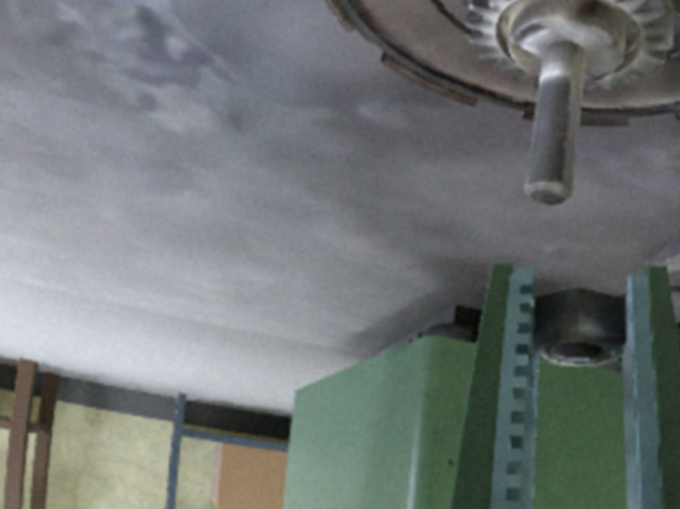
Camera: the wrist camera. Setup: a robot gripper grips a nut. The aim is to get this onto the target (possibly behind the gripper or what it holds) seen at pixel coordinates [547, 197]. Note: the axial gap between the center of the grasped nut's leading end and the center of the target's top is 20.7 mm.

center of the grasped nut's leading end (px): x=578, y=309
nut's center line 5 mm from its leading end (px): x=578, y=334
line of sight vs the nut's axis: 67 degrees
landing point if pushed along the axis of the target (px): x=587, y=206
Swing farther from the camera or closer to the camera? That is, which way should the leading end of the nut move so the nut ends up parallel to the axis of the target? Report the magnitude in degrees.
8 degrees closer
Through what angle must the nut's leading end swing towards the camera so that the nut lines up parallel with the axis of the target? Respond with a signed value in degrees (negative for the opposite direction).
8
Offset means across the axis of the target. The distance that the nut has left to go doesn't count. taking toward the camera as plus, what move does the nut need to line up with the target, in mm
+2.2 mm
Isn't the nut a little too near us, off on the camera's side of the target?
No
